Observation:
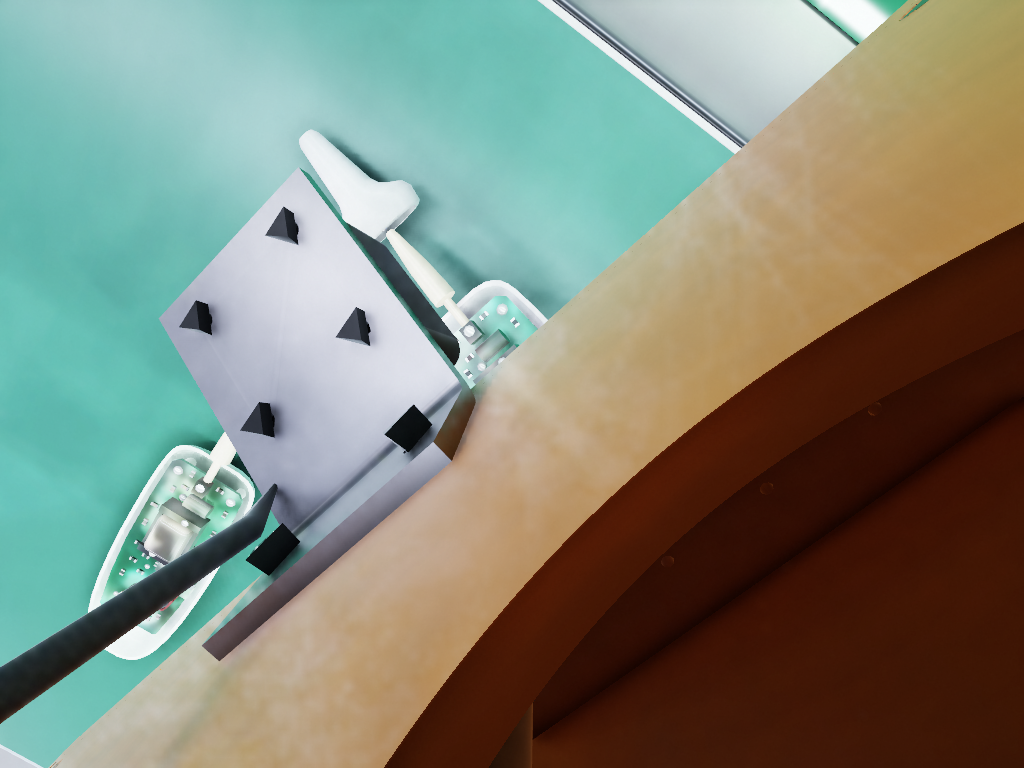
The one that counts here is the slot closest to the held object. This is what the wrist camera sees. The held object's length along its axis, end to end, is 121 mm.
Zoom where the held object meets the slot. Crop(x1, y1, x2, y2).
crop(320, 160, 470, 310)
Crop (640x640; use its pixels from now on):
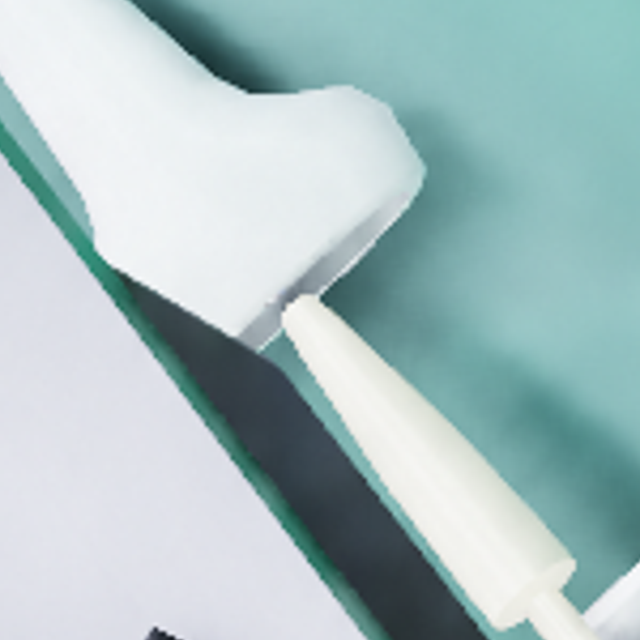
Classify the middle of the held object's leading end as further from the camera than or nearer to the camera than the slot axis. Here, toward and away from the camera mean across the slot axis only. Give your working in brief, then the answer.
Leading end at (297, 309), slot at (292, 300)
Gap along the axis ≈ 2.4 mm
Pushed straight in, it lands at (272, 280)
Its miss has a component of 28.8 px nearer to the camera
Scale that way ≈ 2.91 px/mm
Offset = 28.8 / 2.91 = 9.9 mm
Answer: nearer
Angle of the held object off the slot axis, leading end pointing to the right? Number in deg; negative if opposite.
+1
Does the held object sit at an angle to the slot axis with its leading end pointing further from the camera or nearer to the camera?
further
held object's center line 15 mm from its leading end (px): (442, 483)
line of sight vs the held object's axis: 67 degrees
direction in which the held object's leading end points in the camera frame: [-0.64, -0.77, 0.07]
